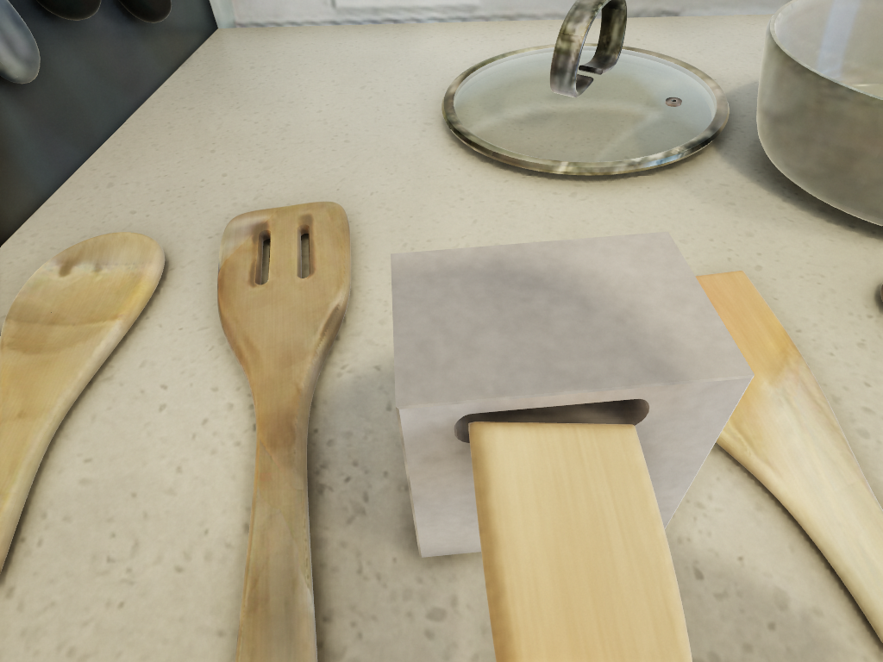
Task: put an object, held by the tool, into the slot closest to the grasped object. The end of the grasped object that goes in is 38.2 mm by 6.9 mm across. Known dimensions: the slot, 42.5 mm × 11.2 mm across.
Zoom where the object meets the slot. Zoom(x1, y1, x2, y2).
zoom(310, 242, 730, 662)
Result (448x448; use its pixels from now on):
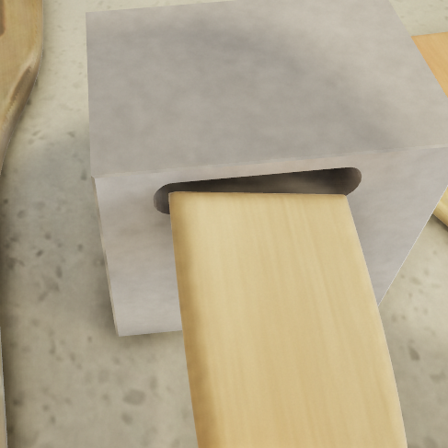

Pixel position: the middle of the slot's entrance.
(257, 191)

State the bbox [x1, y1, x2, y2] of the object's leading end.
[165, 186, 349, 201]

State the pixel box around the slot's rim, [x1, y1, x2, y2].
[152, 167, 361, 213]

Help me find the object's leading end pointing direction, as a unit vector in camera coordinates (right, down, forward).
[-0.08, -0.81, 0.58]

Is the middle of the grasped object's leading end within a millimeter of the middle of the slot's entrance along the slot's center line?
yes

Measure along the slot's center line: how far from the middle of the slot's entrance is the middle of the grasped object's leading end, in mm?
0.7 mm

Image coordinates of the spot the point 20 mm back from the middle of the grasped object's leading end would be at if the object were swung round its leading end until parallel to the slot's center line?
(283, 287)

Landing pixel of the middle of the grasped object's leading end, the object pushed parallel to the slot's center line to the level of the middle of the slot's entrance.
(258, 191)

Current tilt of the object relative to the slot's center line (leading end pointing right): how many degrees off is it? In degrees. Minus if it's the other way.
2

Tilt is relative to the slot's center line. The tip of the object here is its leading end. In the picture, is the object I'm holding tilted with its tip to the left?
No

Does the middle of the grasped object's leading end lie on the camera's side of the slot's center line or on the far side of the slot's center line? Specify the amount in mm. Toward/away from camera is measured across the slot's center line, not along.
0.2 mm to the far side

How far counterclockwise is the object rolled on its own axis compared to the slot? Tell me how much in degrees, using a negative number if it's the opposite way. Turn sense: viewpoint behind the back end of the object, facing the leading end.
-13

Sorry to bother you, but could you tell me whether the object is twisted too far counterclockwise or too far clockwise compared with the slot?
Clockwise

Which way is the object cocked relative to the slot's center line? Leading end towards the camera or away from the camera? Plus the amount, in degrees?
8° towards
